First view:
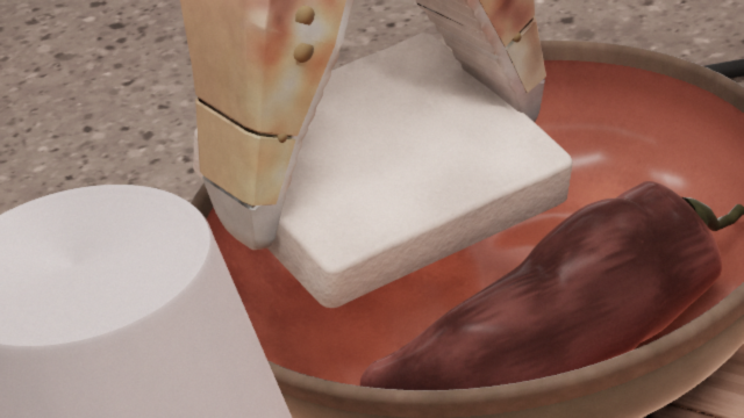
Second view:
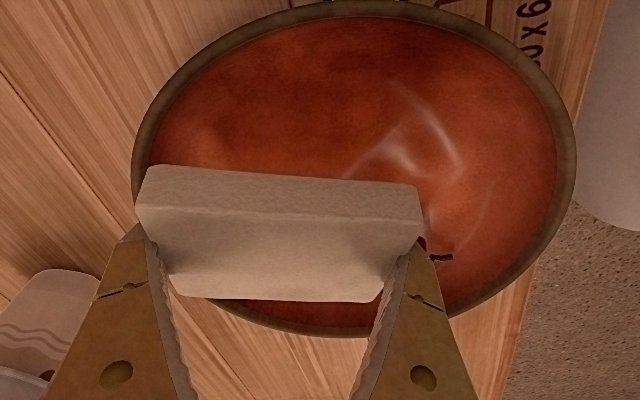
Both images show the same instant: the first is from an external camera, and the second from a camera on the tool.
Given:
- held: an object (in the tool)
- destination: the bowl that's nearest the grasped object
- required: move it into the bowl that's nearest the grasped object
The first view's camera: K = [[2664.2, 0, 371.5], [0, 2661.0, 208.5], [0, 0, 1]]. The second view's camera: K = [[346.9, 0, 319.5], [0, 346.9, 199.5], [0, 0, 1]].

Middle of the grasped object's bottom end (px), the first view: (380, 186)
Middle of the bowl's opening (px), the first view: (483, 200)
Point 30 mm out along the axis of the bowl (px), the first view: (471, 122)
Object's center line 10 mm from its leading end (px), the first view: (382, 163)
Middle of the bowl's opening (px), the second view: (347, 231)
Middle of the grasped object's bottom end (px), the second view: (284, 228)
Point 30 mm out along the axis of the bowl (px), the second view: (349, 279)
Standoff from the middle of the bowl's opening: 15.5 mm
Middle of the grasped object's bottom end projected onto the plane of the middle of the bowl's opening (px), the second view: (288, 205)
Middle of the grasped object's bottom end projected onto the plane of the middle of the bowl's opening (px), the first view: (387, 226)
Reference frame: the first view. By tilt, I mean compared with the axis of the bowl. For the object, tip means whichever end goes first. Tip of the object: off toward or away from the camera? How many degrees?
Away, 11°
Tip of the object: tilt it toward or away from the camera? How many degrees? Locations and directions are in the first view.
Toward, 11°
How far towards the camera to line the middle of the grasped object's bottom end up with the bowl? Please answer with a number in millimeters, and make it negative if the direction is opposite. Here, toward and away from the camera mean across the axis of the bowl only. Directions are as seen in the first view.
-5.7
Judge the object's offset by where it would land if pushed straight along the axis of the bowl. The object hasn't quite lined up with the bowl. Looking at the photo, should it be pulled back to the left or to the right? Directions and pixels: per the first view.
It should be pulled back to the right.
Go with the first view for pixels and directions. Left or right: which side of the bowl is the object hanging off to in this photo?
left
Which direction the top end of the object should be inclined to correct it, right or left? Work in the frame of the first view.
It should be inclined to the left.
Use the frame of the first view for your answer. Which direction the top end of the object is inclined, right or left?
It is inclined to the right.
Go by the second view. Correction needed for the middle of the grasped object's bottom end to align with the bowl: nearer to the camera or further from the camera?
Further
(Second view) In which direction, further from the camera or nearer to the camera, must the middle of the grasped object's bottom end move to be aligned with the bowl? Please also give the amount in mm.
15.1 mm further
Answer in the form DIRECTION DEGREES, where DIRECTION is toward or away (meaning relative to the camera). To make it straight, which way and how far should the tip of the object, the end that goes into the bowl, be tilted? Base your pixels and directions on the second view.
away 16
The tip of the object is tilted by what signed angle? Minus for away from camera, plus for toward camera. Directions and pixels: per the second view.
+16°
